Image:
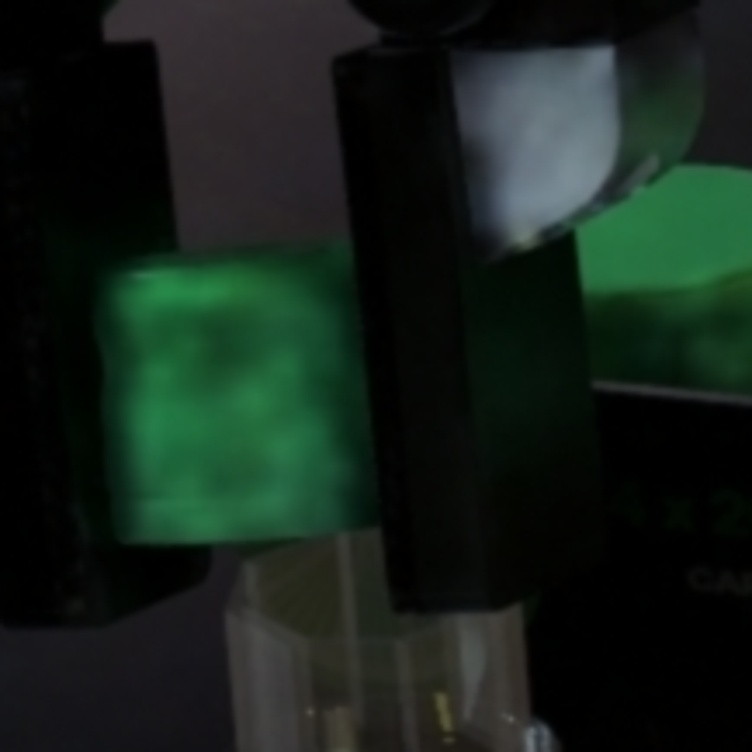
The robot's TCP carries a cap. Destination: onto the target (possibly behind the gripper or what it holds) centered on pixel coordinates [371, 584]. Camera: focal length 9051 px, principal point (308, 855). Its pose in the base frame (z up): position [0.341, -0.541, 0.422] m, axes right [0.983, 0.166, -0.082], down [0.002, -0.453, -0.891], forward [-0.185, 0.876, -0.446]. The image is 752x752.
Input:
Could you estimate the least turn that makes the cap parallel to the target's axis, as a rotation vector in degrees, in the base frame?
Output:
[20, 4, 0]
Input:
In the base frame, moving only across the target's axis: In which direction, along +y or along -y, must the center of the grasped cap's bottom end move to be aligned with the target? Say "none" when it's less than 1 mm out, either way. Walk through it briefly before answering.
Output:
Move right ≈ 4.5 mm, along [0.98, 0.20, 0.00]
Move to the far side ≈ -0.5 mm, along [-0.20, 0.98, 0.00]
y: 4.5 × 0.2 + -0.5 × 0.98 = 0.4 mm
Final answer: none
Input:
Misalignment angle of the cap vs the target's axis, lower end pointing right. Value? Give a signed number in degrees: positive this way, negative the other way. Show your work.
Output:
Lower end at (299, 523)
10 mm back along its center line: (285, 375)
If it were straight, that would be at (287, 387)
The difference has a component of 0.8 px left
At about 14.85 px/mm, that's 0.8 / 14.85 = 0.1 mm
Its upper end leans asin(0.1 / 10) = 1° that way, so its lower end points right
Final answer: 1
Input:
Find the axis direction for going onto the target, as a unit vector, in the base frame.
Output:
[0.00, 0.00, -1.00]
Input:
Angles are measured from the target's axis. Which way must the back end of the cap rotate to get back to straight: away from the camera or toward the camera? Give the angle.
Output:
Toward the camera, 20°
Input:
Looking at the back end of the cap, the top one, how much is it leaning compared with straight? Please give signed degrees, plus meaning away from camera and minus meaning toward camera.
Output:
+20°
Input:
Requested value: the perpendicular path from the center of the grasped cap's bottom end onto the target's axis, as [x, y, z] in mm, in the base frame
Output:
[4.5, 0.4, 0.0]
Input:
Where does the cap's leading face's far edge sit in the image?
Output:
(299, 509)
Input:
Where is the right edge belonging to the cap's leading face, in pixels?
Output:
(485, 505)
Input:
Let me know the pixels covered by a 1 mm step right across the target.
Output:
14.7
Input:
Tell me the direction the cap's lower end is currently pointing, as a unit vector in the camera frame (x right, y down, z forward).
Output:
[0.09, 0.99, 0.11]
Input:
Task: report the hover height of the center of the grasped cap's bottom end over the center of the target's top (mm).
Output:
4.8
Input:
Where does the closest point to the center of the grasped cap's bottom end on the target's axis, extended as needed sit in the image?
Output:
(365, 520)
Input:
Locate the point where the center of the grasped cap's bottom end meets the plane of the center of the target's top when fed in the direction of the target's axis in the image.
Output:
(305, 587)
